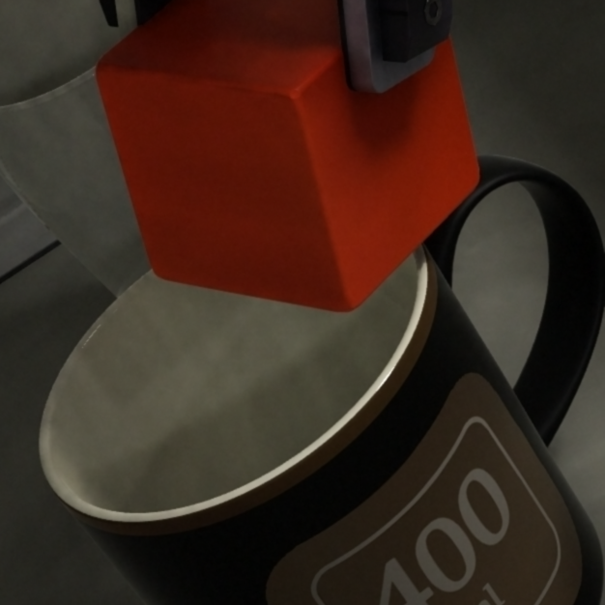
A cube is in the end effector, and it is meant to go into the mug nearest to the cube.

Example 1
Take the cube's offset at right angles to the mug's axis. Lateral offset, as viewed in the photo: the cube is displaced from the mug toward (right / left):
Right

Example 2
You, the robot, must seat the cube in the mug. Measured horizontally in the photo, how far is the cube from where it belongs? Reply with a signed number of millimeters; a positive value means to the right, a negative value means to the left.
+29 mm

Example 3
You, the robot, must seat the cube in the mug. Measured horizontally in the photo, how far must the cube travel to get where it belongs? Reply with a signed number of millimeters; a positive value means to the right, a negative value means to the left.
-29 mm

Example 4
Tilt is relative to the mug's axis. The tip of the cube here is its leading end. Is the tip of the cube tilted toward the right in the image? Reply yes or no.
no
